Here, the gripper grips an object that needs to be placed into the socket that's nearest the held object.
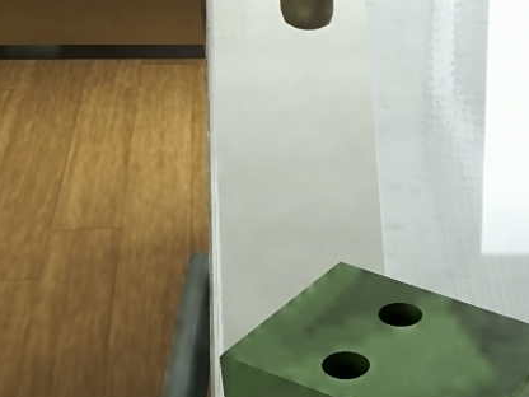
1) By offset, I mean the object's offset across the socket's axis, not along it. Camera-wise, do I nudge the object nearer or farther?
nearer

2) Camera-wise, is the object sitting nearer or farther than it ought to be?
farther

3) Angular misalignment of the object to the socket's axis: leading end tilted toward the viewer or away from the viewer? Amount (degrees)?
0.1° away

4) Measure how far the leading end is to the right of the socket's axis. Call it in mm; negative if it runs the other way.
-3.4

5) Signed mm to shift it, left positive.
-3.4 mm

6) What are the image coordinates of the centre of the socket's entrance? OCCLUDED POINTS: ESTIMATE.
[345, 365]

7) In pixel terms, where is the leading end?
[307, 25]

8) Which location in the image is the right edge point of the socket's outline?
[370, 364]

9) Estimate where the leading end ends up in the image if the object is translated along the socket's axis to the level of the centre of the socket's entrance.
[321, 357]

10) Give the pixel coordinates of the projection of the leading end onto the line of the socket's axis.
[338, 31]
